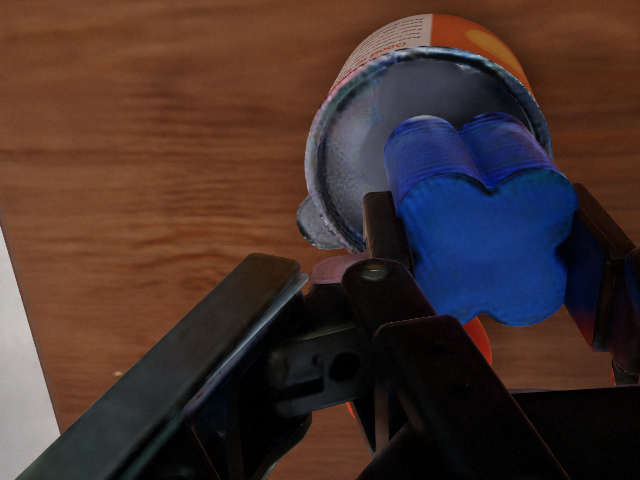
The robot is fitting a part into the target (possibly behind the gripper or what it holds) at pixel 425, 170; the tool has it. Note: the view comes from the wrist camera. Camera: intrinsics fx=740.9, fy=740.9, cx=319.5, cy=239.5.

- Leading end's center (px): (455, 183)
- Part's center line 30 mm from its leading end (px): (477, 233)
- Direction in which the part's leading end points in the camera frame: [0.01, -0.44, 0.90]
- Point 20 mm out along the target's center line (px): (424, 199)
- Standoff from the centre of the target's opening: 5 mm
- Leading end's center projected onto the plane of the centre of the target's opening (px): (455, 176)
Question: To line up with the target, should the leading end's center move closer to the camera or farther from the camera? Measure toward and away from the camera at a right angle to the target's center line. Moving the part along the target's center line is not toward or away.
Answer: Closer
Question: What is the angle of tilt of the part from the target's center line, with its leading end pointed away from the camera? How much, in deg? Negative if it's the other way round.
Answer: -1
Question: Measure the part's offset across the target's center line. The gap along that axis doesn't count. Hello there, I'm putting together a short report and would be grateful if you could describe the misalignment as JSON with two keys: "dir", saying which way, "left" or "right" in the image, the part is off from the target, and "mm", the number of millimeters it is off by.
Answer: {"dir": "right", "mm": 8}
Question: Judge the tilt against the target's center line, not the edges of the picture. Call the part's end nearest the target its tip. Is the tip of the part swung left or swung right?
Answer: It's swung left.
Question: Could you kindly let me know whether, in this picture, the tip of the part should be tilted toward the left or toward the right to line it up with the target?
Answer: The tip should be tilted toward the right.
